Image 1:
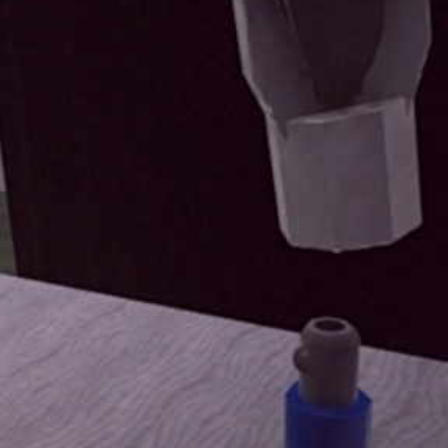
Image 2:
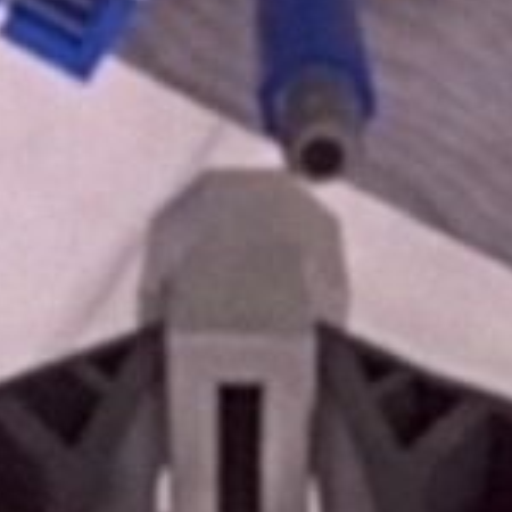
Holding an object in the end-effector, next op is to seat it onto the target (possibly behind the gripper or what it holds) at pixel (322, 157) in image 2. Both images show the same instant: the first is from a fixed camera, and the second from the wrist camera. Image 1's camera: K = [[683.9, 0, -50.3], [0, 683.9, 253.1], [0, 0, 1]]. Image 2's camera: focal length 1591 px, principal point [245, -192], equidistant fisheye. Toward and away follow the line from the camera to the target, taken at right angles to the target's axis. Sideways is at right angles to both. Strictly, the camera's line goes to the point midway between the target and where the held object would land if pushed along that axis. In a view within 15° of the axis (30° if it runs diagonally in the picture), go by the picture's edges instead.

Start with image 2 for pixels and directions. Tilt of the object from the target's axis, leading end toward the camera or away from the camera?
away

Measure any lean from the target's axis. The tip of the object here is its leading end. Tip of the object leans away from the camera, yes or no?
Yes

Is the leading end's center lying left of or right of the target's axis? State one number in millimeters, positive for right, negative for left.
-7

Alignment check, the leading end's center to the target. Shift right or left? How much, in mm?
right, 7 mm

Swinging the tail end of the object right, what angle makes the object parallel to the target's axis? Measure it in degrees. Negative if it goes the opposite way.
0

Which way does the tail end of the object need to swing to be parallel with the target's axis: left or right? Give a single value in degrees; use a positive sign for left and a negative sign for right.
0

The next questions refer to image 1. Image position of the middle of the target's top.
[329, 325]

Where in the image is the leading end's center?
[347, 227]

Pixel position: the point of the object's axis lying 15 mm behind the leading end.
[336, 124]

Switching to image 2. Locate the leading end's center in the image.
[245, 254]

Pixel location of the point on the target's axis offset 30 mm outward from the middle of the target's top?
[337, 318]

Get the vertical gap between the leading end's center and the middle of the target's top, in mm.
19 mm

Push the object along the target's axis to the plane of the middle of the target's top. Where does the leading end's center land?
[245, 158]

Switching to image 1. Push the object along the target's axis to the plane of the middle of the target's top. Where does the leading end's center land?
[343, 347]
